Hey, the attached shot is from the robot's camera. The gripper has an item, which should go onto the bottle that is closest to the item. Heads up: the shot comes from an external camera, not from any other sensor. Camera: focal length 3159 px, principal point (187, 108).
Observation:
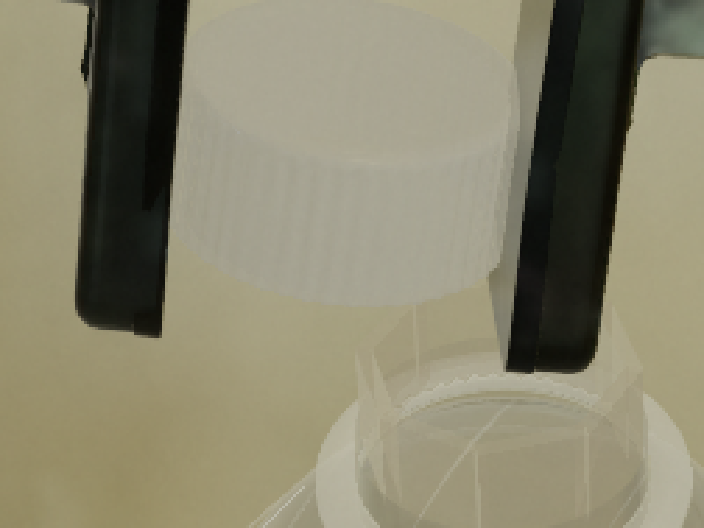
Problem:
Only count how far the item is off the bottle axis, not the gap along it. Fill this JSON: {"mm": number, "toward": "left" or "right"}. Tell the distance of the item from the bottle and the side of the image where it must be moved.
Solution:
{"mm": 12.7, "toward": "right"}
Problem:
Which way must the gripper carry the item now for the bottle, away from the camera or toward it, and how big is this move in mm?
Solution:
Toward the camera, 6.2 mm.
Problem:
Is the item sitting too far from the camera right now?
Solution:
Yes
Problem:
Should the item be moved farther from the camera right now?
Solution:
No
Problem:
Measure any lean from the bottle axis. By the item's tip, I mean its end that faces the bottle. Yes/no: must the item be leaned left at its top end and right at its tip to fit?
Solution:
yes
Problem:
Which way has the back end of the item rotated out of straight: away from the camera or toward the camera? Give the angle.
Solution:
Away from the camera, 7°
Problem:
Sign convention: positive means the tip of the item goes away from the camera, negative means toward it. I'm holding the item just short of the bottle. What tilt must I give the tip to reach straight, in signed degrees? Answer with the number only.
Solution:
7
